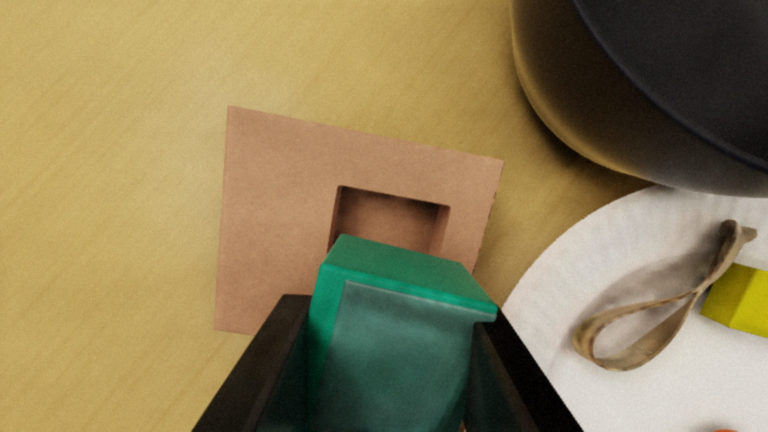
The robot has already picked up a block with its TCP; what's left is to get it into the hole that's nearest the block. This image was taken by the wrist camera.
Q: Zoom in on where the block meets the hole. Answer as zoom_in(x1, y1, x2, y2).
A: zoom_in(250, 130, 540, 420)
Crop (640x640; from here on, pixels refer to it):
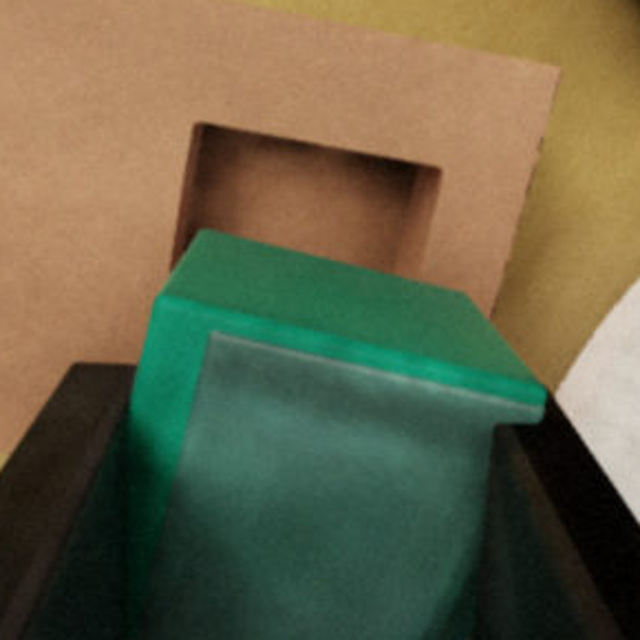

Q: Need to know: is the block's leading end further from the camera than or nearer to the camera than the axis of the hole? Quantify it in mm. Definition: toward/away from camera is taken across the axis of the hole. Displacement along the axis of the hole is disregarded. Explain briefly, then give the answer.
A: Leading end at (300, 390), hole at (296, 268)
Gap along the axis ≈ 18.2 mm
Pushed straight in, it lands at (297, 325)
Its miss has a component of 57.5 px further from the camera
Scale that way ≈ 6.17 px/mm
Offset = 57.5 / 6.17 = 9.3 mm
Final answer: 9.3 mm further

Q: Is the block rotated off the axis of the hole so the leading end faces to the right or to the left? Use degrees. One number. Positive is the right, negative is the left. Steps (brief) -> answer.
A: Leading end at (300, 390)
20 mm back along its center line: (302, 494)
If it were straight, that would be at (305, 507)
The difference has a component of 2.2 px to the left
At about 10.77 px/mm, that's 2.2 / 10.77 = 0.2 mm
Its tail end leans asin(0.2 / 20) = 1° that way, so its leading end points to the right
Final answer: 1

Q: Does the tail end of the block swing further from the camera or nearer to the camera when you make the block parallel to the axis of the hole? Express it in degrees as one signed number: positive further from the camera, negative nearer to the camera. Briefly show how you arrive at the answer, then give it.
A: If it were straight, the block would be seen about 31° from end-on
It's seen about 27° from end-on
Its tail end leans 31 - 27 = 4° nearer to the camera, so its leading end points further from the camera
Final answer: 4

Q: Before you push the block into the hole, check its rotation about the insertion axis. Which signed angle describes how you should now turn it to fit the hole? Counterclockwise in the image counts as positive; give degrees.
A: +3°

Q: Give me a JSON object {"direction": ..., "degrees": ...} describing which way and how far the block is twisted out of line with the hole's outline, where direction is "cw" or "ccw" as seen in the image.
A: {"direction": "cw", "degrees": 3}

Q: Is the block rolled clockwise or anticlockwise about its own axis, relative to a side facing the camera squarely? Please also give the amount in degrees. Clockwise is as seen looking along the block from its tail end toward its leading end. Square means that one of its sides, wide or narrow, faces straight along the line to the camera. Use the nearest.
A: 16 deg clockwise
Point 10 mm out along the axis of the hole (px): (297, 294)
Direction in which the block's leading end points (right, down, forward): [0.00, -0.16, 0.99]
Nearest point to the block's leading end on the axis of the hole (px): (298, 321)
